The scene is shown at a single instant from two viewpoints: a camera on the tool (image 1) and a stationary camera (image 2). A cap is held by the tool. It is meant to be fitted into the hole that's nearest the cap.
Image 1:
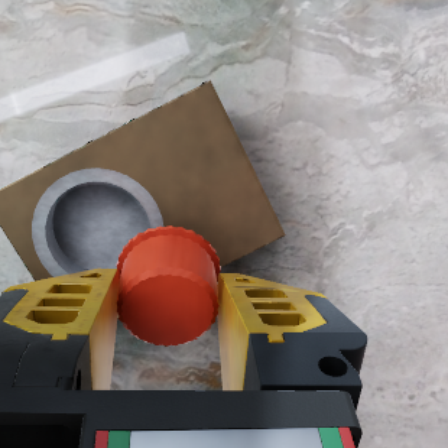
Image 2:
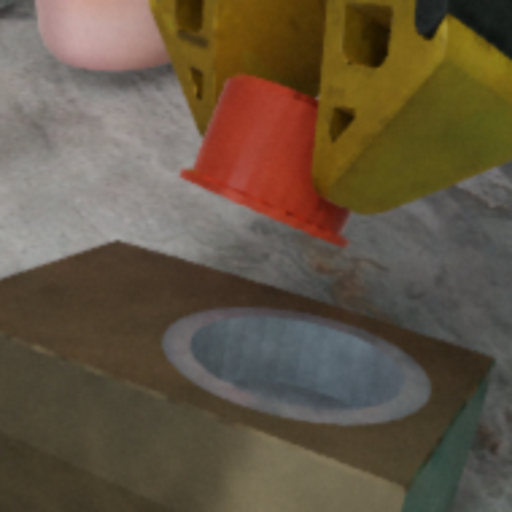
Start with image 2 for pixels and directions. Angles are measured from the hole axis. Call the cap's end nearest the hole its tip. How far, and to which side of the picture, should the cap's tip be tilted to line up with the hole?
14° to the right
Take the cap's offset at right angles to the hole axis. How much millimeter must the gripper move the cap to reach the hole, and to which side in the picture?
10.0 mm to the right
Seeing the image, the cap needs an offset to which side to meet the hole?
The right
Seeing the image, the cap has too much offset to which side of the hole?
The left
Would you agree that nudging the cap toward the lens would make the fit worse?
No
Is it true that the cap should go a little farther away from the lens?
No
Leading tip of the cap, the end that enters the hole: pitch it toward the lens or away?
Away
